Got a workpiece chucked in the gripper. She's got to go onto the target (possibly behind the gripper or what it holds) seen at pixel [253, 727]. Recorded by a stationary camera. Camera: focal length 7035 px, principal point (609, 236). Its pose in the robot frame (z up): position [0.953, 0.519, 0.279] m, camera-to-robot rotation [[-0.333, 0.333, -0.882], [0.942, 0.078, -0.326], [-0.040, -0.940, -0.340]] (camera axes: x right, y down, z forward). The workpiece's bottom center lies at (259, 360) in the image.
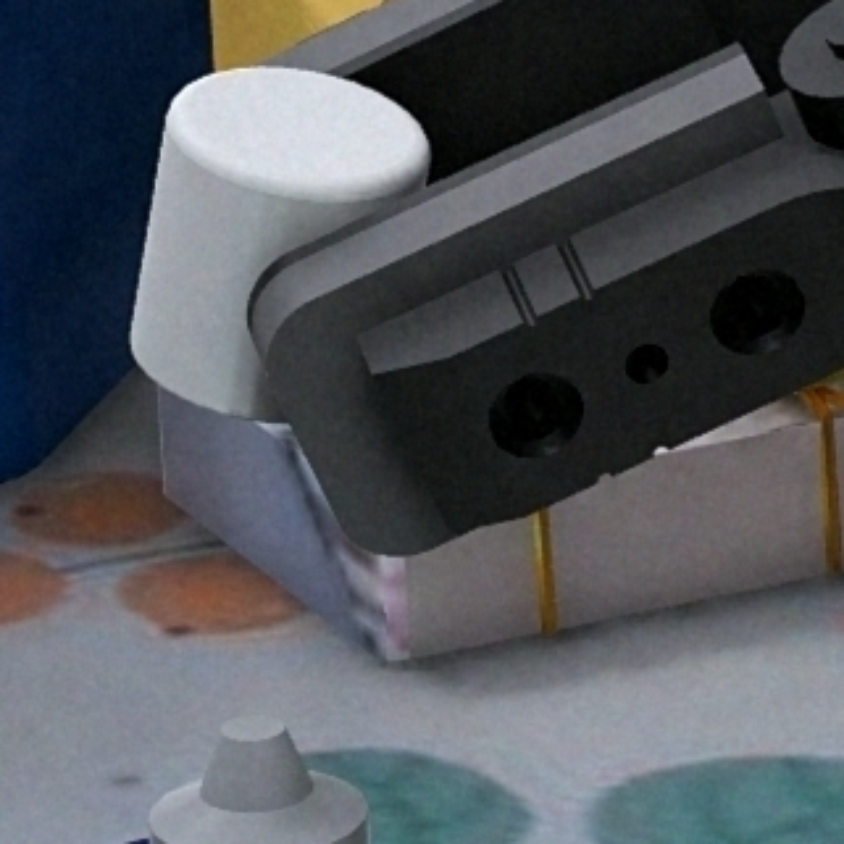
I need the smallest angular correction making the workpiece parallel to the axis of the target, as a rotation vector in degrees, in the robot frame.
[14, -3, 0]
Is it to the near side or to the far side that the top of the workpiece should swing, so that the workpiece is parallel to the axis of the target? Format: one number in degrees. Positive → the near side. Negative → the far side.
-8
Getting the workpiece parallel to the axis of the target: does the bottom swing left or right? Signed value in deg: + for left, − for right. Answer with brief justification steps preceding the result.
Bottom at (259, 360)
10 mm back along its center line: (282, 232)
If it were straight, that would be at (251, 222)
The difference has a component of 30.3 px right
At about 14.84 px/mm, that's 30.3 / 14.84 = 2.0 mm
Its top leans asin(2.0 / 10) = 12° that way, so its bottom points left
Final answer: -12
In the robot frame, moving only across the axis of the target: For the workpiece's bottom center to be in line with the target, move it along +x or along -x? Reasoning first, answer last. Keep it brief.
Move right ≈ -2.0 mm, along [-0.40, 0.92, 0.00]
Move to the far side ≈ -2.5 mm, along [-0.92, -0.40, 0.00]
x: -2.0 × -0.4 + -2.5 × -0.92 = 3.1 mm
Final answer: +x
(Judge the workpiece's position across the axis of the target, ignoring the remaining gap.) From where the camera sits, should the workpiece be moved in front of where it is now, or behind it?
in front
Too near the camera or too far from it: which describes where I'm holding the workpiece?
Too far from it.
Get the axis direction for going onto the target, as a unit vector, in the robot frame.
[0.00, 0.00, -1.00]
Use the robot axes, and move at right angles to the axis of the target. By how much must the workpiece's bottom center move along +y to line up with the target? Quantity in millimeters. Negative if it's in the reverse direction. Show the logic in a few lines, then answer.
Move right ≈ -2.0 mm, along [-0.40, 0.92, 0.00]
Move to the far side ≈ -2.5 mm, along [-0.92, -0.40, 0.00]
y: -2.0 × 0.92 + -2.5 × -0.4 = -0.8 mm
Final answer: -0.8
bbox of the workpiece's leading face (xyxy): [130, 297, 388, 426]
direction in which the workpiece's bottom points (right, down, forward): [-0.17, 0.88, 0.45]
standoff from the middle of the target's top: 26.0 mm
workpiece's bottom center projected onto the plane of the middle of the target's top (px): (281, 711)
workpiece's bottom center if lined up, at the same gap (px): (231, 376)
